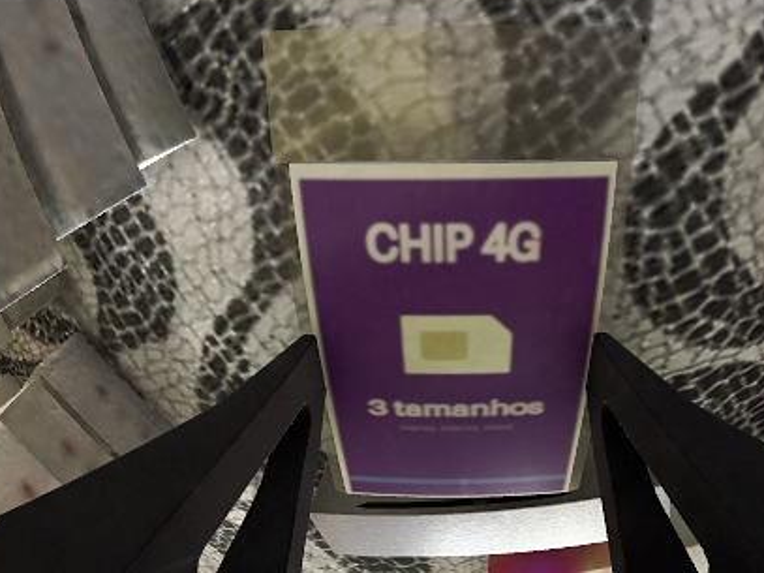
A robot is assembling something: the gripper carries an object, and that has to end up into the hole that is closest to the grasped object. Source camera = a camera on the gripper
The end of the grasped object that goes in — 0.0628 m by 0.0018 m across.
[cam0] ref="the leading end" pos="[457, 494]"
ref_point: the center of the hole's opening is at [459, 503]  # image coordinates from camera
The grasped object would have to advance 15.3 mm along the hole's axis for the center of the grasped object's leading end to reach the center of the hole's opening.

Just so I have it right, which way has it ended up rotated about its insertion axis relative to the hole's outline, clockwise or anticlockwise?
Anticlockwise

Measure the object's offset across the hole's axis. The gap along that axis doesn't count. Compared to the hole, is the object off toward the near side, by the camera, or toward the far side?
Toward the near side, 9.5 mm.

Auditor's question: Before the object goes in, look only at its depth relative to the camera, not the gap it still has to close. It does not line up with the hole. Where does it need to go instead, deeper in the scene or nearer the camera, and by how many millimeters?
Deeper in the scene, 9.5 mm

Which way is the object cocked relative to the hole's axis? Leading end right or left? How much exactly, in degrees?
Left, 11°

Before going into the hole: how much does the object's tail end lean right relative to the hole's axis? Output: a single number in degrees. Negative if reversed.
11

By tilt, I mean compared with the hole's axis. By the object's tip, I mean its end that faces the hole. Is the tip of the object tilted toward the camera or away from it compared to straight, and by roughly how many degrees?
Away from the camera, 7°

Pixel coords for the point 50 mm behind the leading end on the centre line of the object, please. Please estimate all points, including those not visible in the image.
[455, 354]

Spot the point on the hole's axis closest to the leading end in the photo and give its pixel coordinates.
[446, 471]

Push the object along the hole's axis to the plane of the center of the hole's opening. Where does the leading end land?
[469, 525]

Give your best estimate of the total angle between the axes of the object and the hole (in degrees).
13°
